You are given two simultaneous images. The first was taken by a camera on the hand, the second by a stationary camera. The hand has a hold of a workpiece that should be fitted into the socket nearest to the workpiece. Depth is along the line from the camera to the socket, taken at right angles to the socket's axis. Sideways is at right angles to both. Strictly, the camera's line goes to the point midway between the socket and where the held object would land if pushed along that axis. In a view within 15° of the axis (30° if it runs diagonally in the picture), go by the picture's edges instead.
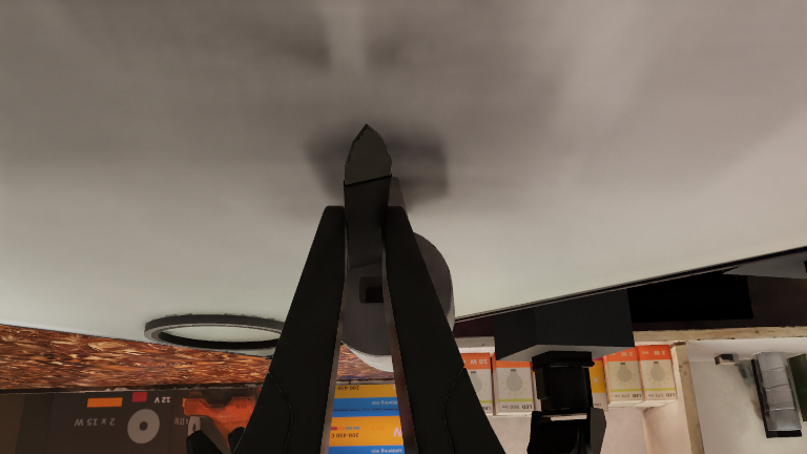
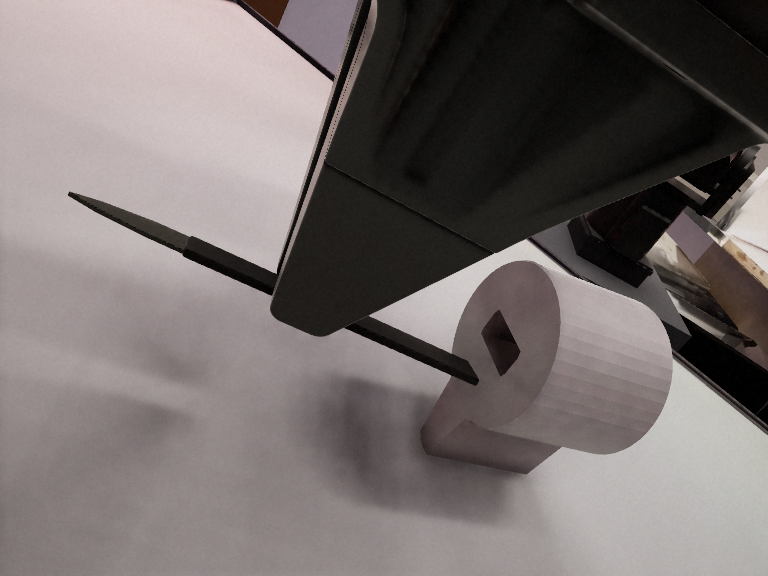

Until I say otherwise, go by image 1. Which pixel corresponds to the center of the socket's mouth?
(385, 289)
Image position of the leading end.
(363, 263)
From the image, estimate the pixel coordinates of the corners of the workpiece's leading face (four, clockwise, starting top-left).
(347, 264), (378, 257), (380, 262), (348, 270)
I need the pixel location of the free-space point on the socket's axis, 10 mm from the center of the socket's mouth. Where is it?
(380, 279)
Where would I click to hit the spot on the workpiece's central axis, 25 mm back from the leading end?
(365, 236)
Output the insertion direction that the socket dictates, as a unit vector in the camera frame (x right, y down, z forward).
[0.10, 0.34, 0.93]
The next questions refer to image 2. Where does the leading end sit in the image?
(472, 373)
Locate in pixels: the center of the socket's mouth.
(499, 342)
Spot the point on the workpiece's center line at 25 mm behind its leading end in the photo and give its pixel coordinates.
(363, 324)
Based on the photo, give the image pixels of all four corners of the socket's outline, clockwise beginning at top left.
(498, 307), (521, 353), (501, 378), (480, 331)
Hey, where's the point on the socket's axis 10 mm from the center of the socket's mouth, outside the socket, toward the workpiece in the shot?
(460, 330)
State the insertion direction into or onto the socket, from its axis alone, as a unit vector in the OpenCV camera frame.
[0.87, 0.27, 0.42]
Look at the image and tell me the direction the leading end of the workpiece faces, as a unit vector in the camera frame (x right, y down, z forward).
[0.86, 0.41, 0.30]
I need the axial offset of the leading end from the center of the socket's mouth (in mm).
4.9 mm
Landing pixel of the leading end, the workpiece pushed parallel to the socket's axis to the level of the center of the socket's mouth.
(492, 378)
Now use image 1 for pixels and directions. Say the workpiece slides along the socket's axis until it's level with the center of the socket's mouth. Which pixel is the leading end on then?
(366, 268)
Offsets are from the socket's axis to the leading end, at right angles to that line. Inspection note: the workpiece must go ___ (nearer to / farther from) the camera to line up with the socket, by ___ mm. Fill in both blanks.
Nearer to, 7.4 mm
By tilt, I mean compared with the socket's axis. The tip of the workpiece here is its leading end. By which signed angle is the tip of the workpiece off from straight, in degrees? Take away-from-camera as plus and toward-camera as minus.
+7°
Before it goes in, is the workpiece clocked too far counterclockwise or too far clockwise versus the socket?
counterclockwise
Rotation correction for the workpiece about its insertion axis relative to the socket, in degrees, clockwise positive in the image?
+15
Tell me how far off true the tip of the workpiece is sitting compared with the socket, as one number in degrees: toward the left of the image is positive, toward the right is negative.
7°
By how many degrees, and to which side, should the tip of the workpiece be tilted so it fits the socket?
7° to the right
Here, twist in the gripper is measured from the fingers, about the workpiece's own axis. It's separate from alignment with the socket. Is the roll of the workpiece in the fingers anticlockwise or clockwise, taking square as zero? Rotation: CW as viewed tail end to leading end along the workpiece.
Anticlockwise
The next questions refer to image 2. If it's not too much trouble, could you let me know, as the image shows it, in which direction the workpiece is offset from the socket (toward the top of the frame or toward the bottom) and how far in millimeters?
Toward the bottom of the frame, 7.6 mm
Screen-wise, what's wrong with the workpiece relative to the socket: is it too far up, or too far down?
It's too far down on the screen.
